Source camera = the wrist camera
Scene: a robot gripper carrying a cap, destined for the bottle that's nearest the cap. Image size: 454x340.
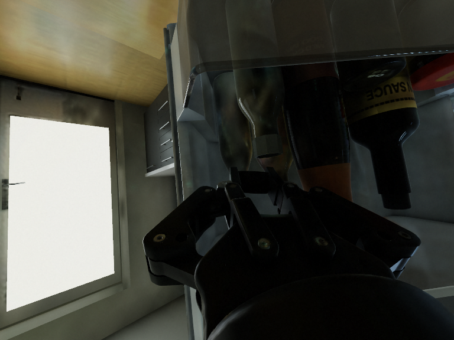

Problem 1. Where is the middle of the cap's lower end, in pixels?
(252, 171)
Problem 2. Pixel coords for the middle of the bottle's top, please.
(268, 155)
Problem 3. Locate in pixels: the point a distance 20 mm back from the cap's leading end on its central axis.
(252, 192)
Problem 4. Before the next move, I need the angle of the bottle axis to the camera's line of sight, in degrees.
82.1°
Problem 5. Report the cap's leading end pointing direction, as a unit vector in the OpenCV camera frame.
[0.05, -1.00, 0.04]
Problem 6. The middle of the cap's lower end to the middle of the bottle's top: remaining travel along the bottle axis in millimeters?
12 mm
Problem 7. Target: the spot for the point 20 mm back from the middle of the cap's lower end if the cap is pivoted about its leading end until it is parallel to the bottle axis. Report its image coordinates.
(255, 192)
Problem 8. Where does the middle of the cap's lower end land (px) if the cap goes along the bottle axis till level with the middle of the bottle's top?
(251, 159)
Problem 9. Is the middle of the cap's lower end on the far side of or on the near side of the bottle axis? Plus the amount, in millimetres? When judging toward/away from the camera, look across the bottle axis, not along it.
Hard to tell from this view: somewhere between 11 mm to the near side and 15 mm to the far side. I'd look again from closer, or from another side.
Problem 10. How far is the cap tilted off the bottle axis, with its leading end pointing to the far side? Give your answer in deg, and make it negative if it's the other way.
-0.5
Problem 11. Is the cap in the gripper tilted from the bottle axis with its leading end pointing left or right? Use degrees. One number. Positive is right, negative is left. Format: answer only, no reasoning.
+10.0
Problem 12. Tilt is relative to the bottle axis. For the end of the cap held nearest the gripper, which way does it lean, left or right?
left
